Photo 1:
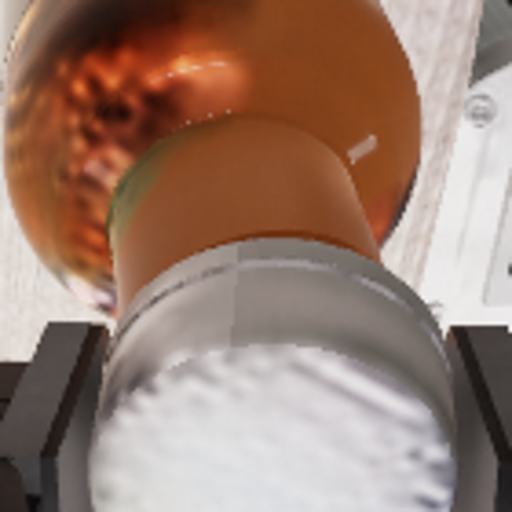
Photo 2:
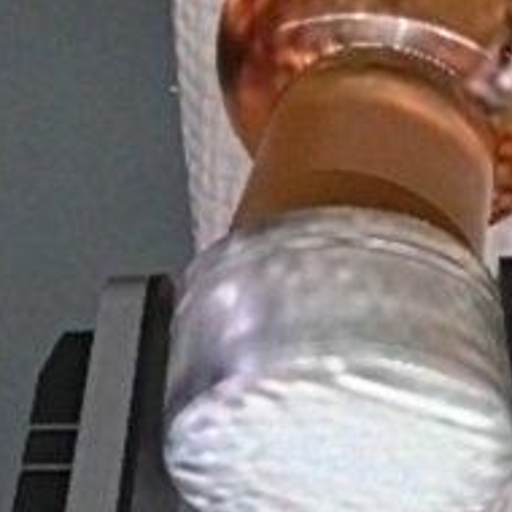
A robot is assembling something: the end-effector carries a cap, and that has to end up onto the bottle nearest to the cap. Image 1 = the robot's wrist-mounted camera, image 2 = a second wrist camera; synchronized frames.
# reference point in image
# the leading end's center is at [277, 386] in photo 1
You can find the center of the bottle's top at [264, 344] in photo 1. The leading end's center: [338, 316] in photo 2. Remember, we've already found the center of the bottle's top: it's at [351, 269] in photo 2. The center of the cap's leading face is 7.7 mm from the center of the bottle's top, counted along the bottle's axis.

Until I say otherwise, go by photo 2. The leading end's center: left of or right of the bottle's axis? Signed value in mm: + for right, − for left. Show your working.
Leading end at [338, 316], bottle at [351, 269]
Gap along the axis ≈ 7.7 mm
Pushed straight on, it lands at [351, 269]
Its miss has a component of 0.1 px right
Scale that way ≈ 7.7 px/mm
Offset = 0.1 / 7.7 = 0.0 mm
So: 0.0
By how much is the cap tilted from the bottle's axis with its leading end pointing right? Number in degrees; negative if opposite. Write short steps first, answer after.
Leading end at [338, 316]
10 mm back along its center line: [337, 391]
If it were straight, that would be at [319, 385]
The difference has a component of 19.1 px right
At about 8.65 px/mm, that's 19.1 / 8.65 = 2.2 mm
Its tail end leans asin(2.2 / 10) = 13° that way, so its leading end points left
So: -13
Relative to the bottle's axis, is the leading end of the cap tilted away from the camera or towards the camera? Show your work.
Leading end at [338, 316]
10 mm back along its center line: [337, 391]
If it were straight, that would be at [319, 385]
The difference has a component of 2.3 px away from the camera
At about 5.49 px/mm, that's 2.3 / 5.49 = 0.4 mm
Its tail end leans asin(0.4 / 10) = 2° that way, so its leading end points towards the camera
So: towards
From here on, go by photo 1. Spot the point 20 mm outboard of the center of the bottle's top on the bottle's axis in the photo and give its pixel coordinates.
[300, 459]
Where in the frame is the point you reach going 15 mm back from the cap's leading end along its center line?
[277, 469]
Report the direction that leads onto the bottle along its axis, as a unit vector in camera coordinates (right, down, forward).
[-0.19, -0.50, 0.84]
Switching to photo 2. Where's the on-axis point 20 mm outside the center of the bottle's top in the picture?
[315, 401]
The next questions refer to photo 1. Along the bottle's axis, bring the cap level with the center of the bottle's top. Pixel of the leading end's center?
[264, 344]
